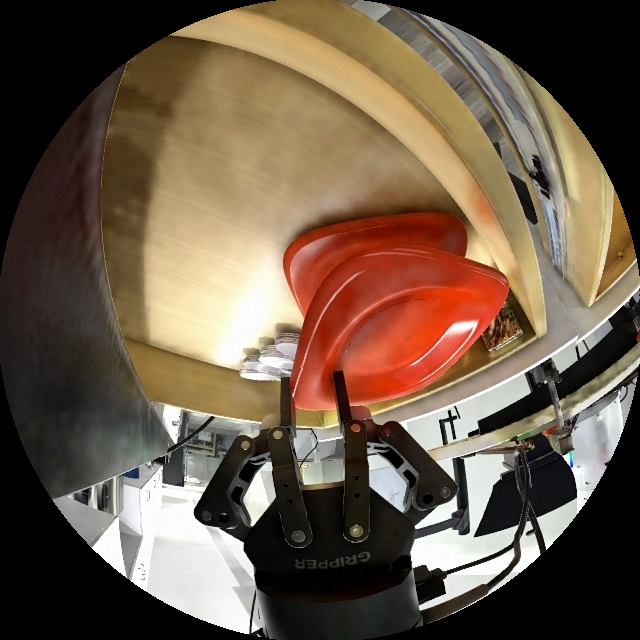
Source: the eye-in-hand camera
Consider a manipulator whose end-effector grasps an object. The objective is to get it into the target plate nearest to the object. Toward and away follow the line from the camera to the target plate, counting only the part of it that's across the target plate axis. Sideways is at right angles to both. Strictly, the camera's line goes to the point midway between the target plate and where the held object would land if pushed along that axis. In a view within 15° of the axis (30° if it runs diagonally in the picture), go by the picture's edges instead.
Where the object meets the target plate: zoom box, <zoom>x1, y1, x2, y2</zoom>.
<zoom>270, 120, 550, 400</zoom>
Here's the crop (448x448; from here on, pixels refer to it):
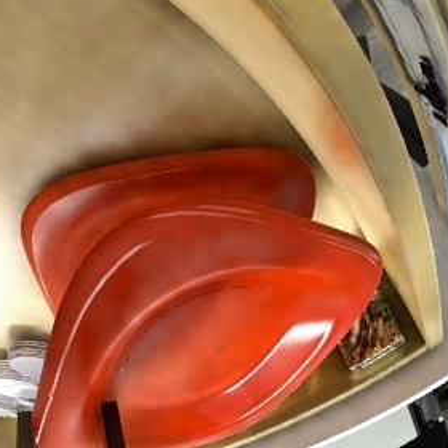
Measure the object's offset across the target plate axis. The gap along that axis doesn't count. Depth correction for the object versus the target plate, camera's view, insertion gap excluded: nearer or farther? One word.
farther
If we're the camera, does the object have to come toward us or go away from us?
away from us
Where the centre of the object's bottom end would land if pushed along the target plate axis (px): [178, 261]
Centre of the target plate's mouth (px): [180, 282]
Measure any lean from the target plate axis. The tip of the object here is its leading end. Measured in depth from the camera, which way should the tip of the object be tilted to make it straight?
Toward the camera
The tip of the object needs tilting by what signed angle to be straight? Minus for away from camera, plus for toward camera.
+2.4°
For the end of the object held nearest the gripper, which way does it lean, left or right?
right
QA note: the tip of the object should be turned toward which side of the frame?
Right
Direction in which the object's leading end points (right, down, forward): [-0.22, -0.72, 0.66]
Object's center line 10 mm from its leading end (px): [215, 370]
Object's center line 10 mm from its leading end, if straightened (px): [211, 372]
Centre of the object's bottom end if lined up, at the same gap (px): [204, 370]
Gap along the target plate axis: 56.3 mm
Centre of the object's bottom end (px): [205, 352]
